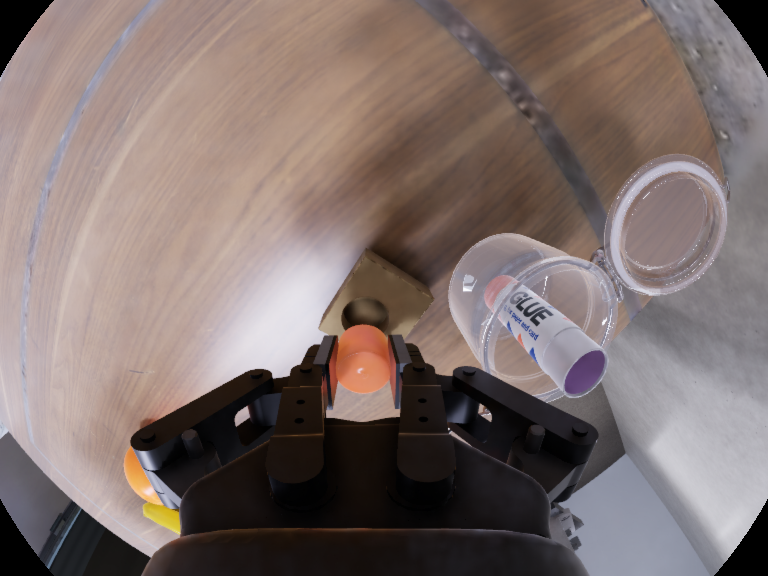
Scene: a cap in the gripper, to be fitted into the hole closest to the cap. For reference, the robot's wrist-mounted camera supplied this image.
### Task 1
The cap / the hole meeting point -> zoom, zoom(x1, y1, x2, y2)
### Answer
zoom(300, 230, 440, 370)
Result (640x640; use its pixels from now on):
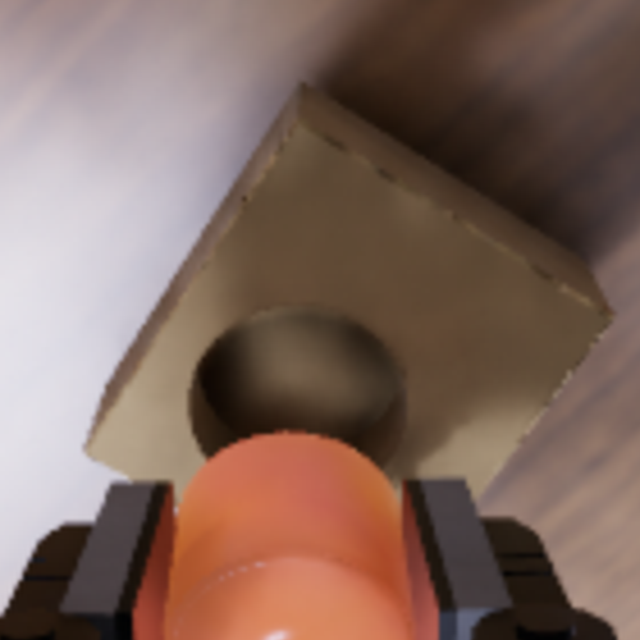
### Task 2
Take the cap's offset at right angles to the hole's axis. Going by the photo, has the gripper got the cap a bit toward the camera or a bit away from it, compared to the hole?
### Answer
A bit away from the camera, 8.0 mm.
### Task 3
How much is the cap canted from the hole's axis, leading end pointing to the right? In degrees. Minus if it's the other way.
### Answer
-0.8
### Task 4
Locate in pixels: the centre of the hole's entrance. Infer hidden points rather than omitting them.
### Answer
[297, 409]
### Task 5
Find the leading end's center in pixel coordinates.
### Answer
[289, 532]
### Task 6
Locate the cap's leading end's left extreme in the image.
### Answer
[175, 529]
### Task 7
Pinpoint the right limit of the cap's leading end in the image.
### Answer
[403, 534]
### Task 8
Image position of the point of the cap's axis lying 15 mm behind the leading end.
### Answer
[289, 603]
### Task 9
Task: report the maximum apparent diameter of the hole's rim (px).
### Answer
219 px
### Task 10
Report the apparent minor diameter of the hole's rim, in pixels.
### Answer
197 px
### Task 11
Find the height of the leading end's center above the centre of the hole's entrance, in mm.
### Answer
17.7 mm
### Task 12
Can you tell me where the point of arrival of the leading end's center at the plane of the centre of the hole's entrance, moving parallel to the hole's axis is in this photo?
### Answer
[291, 464]
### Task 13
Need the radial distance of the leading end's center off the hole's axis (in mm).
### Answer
8.0 mm
